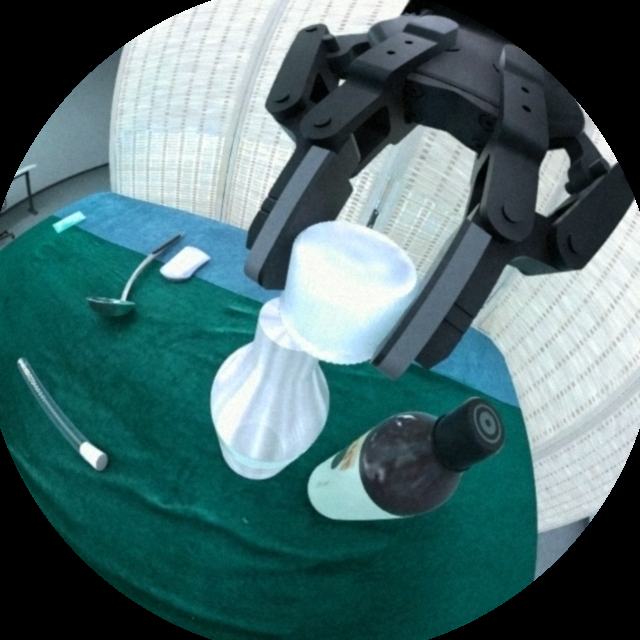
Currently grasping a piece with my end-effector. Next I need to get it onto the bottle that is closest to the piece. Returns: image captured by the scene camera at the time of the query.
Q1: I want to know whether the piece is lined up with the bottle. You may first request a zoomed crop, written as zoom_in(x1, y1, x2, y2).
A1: zoom_in(200, 200, 470, 470)
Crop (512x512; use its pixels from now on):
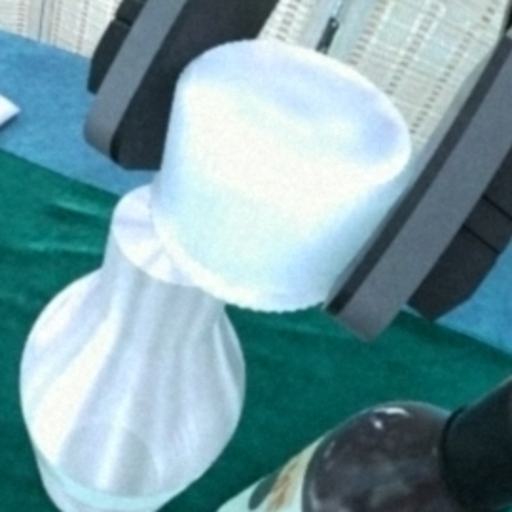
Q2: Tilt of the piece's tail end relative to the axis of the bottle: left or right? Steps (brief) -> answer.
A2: Lower end at [259, 212]
20 mm back along its center line: [301, 112]
If it were straight, that would be at [311, 105]
The difference has a component of 8.2 px left
At about 7.77 px/mm, that's 8.2 / 7.77 = 1.1 mm
Its tail end leans asin(1.1 / 20) = 3° that way, so its lower end points right
=> left
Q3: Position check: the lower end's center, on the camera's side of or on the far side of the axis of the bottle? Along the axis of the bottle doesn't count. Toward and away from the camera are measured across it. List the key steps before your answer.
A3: Lower end at [259, 212], bottle at [183, 228]
Gap along the axis ≈ 13.5 mm
Pushed straight on, it lands at [233, 266]
Its miss has a component of 15.3 px towards the camera
Scale that way ≈ 3.95 px/mm
Offset = 15.3 / 3.95 = 3.9 mm
=> camera's side
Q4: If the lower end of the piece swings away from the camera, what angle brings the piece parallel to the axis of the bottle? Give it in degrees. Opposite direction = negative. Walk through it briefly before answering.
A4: Lower end at [259, 212]
20 mm back along its center line: [301, 112]
If it were straight, that would be at [311, 105]
The difference has a component of 9.3 px towards the camera
At about 3.15 px/mm, that's 9.3 / 3.15 = 3.0 mm
Its tail end leans asin(3.0 / 20) = 9° that way, so its lower end points away from the camera
=> -9
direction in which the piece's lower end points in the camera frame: [-0.21, 0.60, 0.77]
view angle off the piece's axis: 43°
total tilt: 9°
